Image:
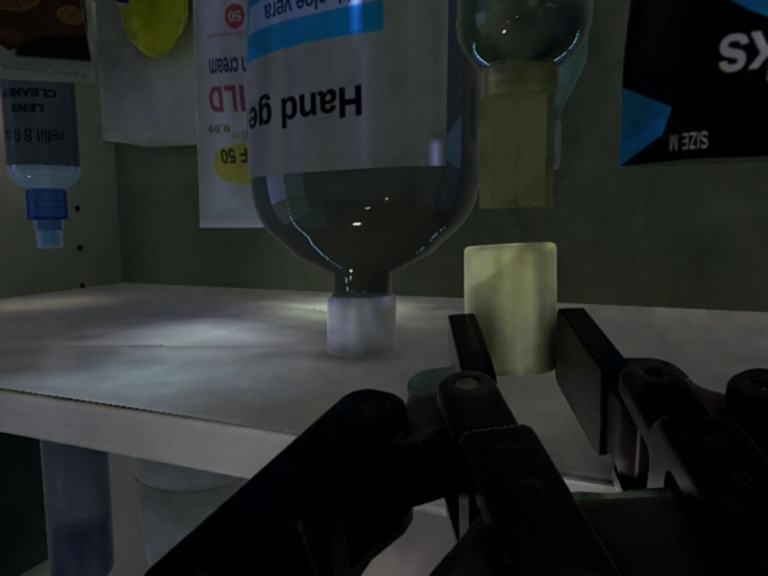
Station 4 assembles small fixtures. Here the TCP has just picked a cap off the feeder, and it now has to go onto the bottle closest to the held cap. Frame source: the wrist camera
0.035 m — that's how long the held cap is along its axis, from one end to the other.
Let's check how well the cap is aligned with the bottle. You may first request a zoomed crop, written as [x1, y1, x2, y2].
[320, 150, 590, 420]
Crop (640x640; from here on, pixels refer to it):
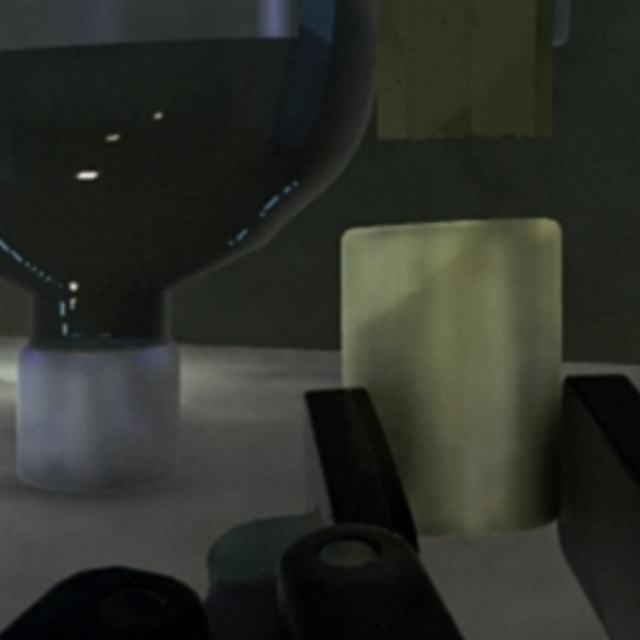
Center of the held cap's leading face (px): (448, 223)
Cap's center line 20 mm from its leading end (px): (455, 395)
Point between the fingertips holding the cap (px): (459, 461)
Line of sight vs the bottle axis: 89 deg
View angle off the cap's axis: 89 deg
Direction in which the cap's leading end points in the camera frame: [-0.05, -1.00, -0.04]
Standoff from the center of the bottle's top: 10 mm
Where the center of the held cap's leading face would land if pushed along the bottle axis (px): (450, 136)
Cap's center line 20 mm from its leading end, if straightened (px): (446, 394)
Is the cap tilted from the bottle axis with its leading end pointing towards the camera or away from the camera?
Away
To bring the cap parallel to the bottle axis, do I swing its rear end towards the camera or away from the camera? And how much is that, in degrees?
4 deg away
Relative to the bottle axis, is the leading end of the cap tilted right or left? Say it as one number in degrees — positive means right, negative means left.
-3
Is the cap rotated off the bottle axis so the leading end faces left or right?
Left
